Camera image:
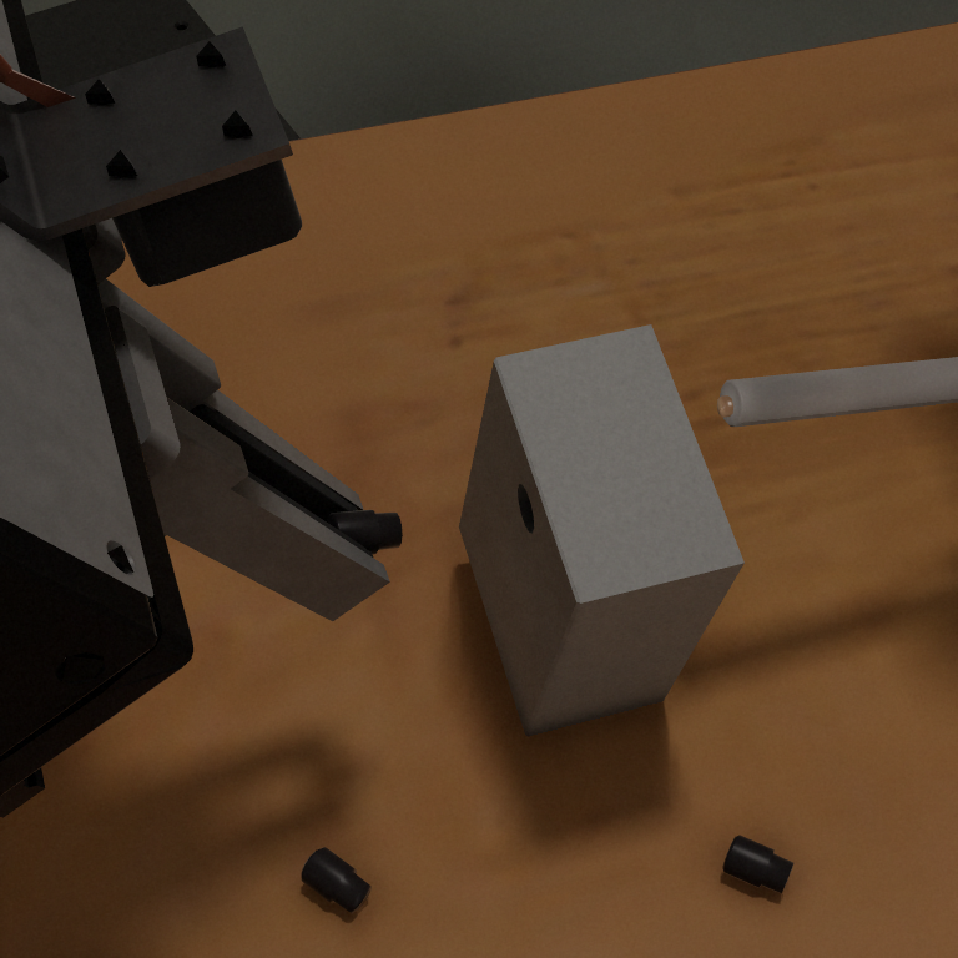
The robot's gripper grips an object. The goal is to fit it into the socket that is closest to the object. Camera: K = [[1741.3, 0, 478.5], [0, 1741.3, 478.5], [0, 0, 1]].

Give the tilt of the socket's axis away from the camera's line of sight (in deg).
76.5°
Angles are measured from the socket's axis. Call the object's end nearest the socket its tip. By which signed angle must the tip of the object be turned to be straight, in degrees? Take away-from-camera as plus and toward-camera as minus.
-9.9°
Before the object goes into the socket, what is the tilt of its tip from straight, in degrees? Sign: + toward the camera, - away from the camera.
-9.9°
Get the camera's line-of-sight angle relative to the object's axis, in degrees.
71.1°
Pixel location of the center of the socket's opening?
(525, 508)
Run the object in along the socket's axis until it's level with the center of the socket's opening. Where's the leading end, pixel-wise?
(524, 500)
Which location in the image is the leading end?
(396, 529)
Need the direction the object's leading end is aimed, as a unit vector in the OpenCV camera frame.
[0.93, -0.07, 0.37]
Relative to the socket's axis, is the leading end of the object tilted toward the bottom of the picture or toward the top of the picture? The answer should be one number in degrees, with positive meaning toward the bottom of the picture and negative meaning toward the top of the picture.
7.7
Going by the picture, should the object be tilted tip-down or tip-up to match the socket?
tip-up
